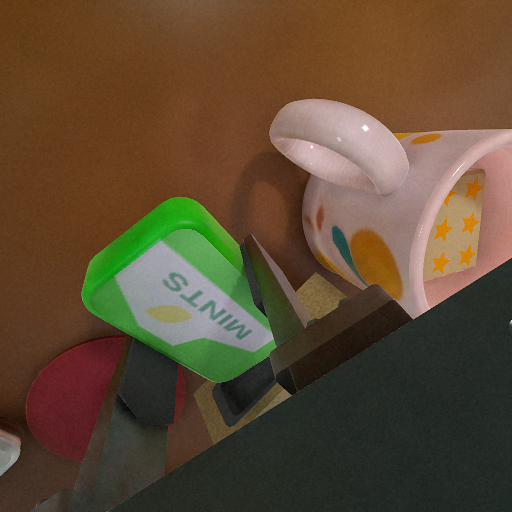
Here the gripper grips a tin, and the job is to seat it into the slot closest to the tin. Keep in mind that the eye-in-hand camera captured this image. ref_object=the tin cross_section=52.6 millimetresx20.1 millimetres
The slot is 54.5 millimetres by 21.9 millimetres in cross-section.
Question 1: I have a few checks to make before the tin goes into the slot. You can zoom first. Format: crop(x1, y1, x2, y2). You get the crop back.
crop(80, 230, 360, 510)
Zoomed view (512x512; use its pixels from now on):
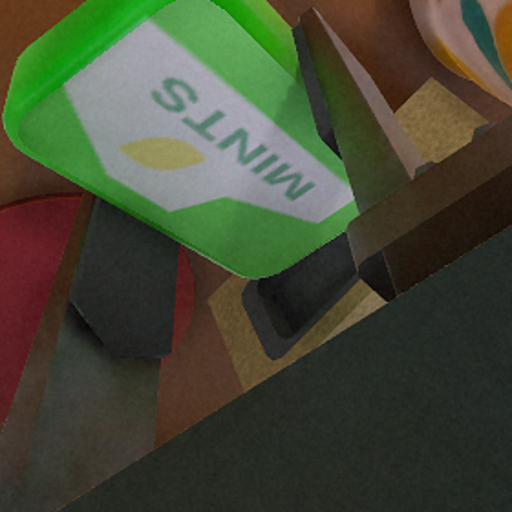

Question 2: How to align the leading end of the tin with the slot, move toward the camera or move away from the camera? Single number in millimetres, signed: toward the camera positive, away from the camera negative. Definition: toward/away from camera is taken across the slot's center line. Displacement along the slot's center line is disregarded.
-1

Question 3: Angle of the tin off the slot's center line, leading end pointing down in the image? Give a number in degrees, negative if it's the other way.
1

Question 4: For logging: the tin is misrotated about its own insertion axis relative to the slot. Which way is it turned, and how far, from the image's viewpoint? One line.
clockwise 14 degrees

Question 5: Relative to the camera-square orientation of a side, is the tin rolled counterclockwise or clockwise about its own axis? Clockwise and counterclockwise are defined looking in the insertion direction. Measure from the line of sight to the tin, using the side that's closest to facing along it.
Clockwise

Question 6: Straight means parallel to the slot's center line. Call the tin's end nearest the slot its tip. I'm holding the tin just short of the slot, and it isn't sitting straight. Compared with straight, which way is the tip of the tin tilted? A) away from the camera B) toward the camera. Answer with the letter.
B

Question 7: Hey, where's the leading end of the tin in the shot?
[327, 211]

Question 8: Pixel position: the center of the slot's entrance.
[335, 246]

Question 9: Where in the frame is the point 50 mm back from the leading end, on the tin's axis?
[207, 117]

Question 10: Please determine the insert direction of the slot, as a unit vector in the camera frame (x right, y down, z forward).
[0.53, 0.56, 0.63]

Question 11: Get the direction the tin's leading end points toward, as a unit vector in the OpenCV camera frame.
[0.54, 0.59, 0.60]

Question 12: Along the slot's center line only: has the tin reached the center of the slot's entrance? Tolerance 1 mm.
No

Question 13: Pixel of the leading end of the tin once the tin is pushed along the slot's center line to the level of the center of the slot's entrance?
[350, 228]

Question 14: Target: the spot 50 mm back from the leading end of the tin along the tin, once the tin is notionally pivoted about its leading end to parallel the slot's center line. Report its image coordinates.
[208, 123]

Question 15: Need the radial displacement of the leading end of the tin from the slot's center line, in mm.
6 mm
